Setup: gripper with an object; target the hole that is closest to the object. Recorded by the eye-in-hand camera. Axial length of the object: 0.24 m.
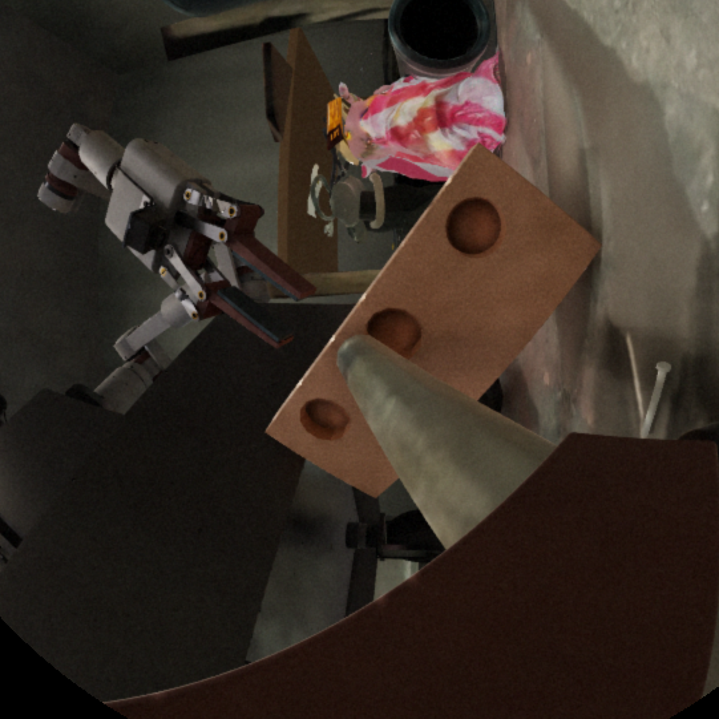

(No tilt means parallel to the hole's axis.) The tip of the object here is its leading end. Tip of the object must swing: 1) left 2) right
2

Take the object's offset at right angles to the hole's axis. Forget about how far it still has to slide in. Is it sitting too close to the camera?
No

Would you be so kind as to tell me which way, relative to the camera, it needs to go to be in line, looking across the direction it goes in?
Toward the camera

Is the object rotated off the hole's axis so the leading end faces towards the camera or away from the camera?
Away

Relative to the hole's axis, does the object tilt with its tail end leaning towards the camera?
Yes
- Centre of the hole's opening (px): (393, 335)
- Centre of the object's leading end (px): (360, 357)
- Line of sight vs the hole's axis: 22 degrees
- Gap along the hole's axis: 8.4 mm
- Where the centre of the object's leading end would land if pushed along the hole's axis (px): (362, 351)
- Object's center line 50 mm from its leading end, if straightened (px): (344, 405)
